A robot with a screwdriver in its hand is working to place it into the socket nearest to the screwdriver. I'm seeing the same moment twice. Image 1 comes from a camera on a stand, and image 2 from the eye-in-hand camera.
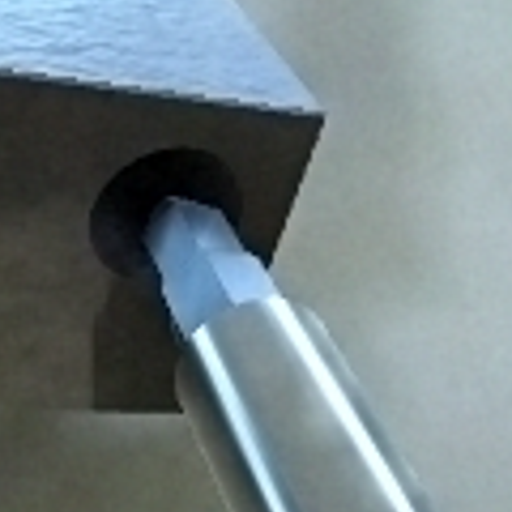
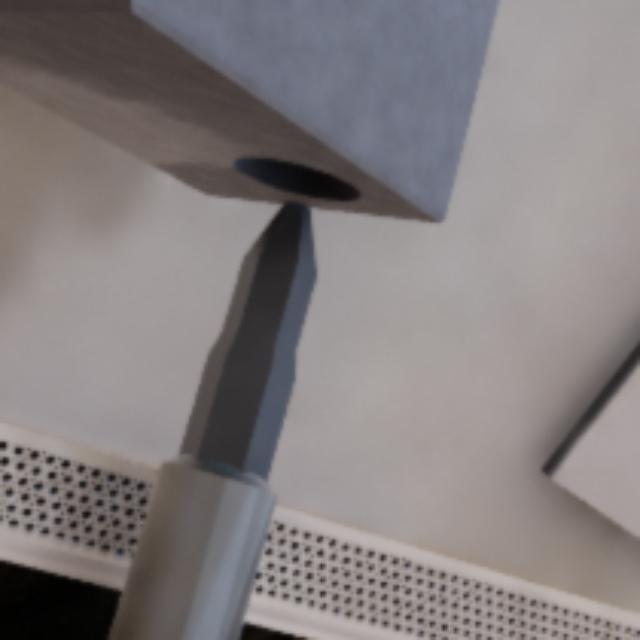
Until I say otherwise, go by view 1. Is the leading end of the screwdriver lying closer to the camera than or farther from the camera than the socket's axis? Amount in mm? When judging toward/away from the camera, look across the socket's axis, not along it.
Closer, 1.9 mm
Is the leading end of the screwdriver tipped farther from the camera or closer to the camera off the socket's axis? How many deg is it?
Farther, 5°
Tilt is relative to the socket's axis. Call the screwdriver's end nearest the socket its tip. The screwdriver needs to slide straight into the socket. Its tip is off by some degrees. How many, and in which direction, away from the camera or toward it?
5 degrees, away from the camera.
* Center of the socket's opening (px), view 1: [167, 214]
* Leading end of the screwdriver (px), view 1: [169, 209]
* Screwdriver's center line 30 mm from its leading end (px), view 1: [292, 439]
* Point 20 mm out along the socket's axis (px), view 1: [265, 368]
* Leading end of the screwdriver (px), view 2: [297, 205]
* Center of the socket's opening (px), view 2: [296, 179]
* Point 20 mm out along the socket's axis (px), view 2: [230, 426]
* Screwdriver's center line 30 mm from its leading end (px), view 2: [186, 593]
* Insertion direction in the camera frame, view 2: [0.26, -0.95, 0.15]
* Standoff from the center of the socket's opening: 2.4 mm
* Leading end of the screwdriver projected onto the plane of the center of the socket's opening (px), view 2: [305, 176]
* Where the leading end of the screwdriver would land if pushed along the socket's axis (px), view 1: [158, 193]
